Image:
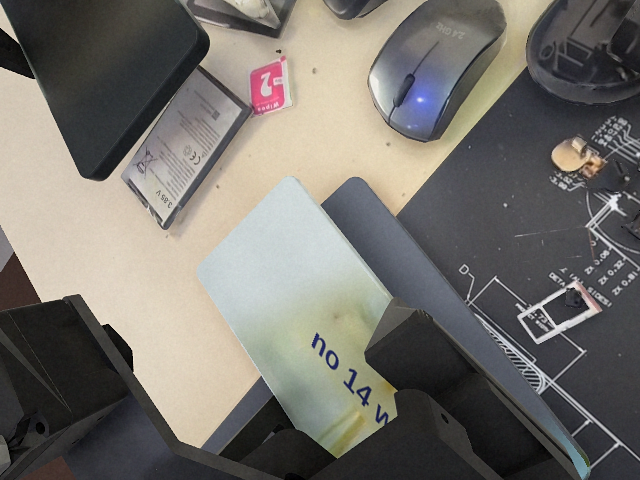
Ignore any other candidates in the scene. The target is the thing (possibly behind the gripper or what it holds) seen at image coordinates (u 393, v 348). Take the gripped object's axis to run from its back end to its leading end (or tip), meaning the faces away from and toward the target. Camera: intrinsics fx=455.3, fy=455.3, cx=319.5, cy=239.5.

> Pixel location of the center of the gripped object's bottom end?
(345, 361)
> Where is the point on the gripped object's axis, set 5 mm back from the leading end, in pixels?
(341, 363)
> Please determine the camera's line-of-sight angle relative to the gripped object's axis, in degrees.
24°
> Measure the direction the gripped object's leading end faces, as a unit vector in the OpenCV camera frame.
[0.40, 0.04, 0.91]
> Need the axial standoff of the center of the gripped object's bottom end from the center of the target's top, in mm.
17.2 mm
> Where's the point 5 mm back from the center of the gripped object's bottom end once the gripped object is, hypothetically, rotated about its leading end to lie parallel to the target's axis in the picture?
(341, 362)
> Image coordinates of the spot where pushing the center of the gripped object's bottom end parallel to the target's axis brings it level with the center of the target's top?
(360, 357)
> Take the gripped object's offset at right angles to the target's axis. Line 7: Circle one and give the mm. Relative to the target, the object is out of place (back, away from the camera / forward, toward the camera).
Back, away from the camera, 17.6 mm
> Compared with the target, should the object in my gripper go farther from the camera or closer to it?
It should go closer to the camera.
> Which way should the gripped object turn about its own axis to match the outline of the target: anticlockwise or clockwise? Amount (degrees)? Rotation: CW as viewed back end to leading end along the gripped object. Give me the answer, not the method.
0°
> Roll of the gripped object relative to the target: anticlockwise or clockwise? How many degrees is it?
0°
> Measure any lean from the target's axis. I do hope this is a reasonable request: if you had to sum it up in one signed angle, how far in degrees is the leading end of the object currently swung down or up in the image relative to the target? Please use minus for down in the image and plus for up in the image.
+6°
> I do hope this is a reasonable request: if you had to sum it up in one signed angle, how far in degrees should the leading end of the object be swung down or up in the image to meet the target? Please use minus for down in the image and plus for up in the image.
-6°
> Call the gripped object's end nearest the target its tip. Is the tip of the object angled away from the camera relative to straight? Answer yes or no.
yes
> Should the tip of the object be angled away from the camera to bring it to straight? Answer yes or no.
no
